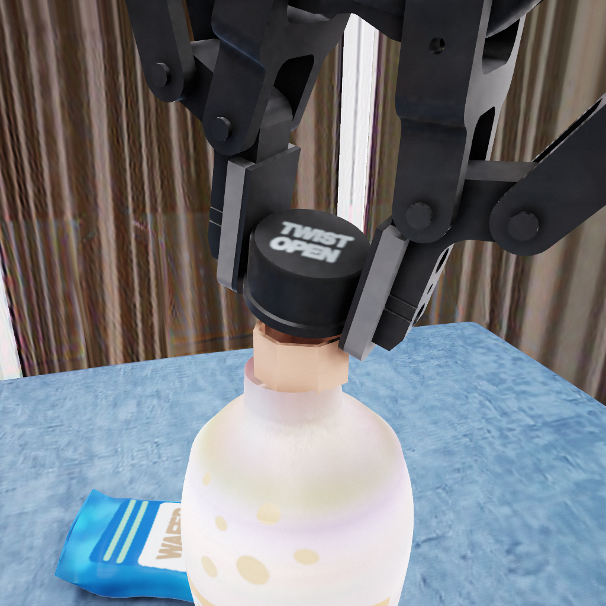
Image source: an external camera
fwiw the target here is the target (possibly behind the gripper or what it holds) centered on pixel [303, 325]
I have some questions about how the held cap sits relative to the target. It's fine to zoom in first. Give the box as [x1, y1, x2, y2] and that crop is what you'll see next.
[210, 180, 410, 380]
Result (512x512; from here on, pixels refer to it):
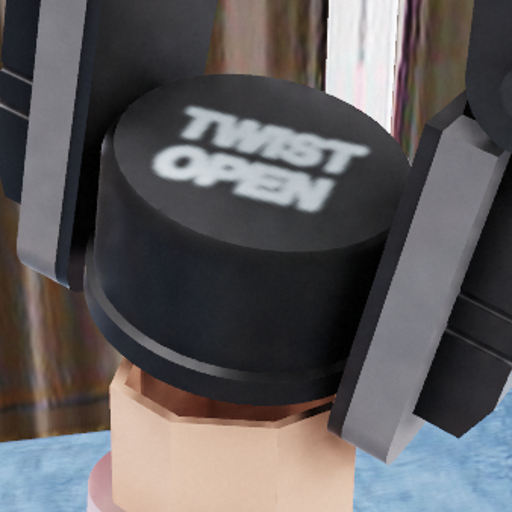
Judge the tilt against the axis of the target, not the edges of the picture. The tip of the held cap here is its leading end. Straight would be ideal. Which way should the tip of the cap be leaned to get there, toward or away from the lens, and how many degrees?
Toward the lens, 19°
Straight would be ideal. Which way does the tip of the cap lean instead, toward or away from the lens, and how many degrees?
Away from the lens, 19°
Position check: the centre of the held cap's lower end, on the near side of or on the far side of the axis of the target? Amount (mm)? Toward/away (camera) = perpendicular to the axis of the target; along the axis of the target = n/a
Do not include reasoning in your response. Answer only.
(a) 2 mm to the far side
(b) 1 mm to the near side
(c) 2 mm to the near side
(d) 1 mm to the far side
d
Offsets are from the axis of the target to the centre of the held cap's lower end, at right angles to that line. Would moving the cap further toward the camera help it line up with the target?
Yes
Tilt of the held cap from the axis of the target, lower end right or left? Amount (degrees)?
Left, 8°
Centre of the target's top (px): (238, 371)
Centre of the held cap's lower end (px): (241, 292)
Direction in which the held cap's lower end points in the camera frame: [-0.15, 0.74, 0.65]
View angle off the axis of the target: 66°
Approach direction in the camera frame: [-0.01, 0.93, 0.38]
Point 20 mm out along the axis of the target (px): (241, 189)
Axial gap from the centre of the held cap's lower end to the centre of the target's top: 9 mm
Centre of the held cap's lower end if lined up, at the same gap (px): (239, 294)
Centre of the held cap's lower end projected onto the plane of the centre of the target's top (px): (240, 369)
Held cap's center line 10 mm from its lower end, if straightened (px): (243, 200)
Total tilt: 21°
